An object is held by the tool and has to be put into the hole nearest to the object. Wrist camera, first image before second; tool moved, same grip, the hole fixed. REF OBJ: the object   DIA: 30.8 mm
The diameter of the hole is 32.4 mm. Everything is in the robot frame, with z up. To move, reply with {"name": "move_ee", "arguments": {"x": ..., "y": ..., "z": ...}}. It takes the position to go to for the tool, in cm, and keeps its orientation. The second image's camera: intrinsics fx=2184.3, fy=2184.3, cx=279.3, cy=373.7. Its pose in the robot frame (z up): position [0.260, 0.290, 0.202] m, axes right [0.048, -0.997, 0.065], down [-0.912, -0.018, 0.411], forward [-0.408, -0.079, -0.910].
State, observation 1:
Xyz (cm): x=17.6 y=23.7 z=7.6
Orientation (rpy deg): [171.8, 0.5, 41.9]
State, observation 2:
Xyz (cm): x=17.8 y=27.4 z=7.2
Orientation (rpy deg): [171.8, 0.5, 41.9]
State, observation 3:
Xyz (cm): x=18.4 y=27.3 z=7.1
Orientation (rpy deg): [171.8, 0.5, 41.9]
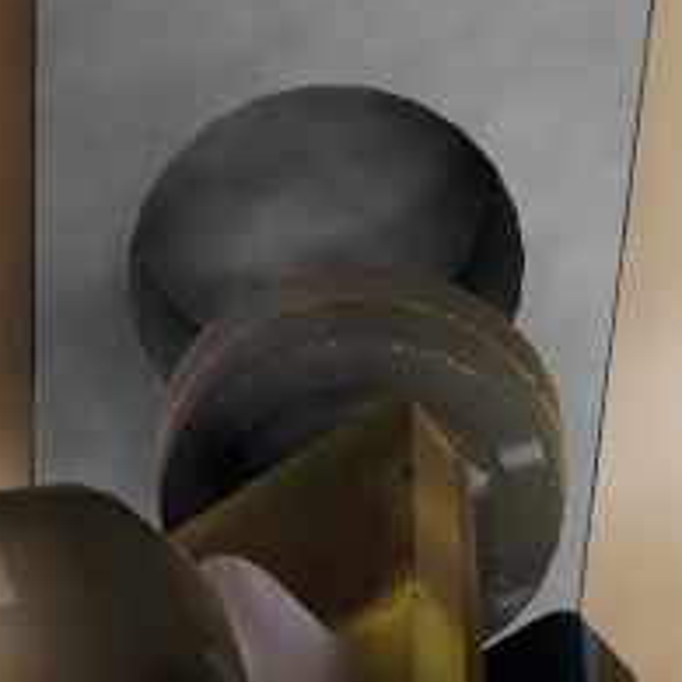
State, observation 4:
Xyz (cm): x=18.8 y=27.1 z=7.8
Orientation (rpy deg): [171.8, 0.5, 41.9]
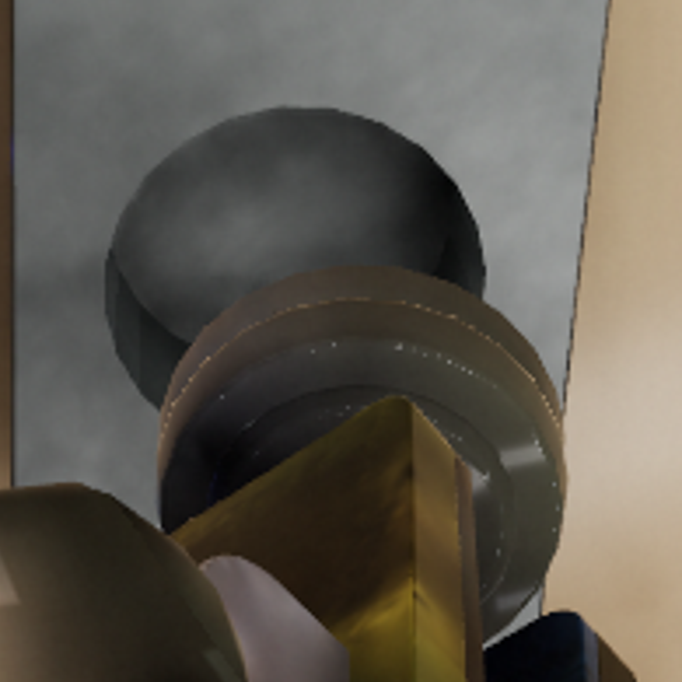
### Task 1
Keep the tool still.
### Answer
{"name": "move_ee", "arguments": {"x": 18.8, "y": 27.1, "z": 7.8}}
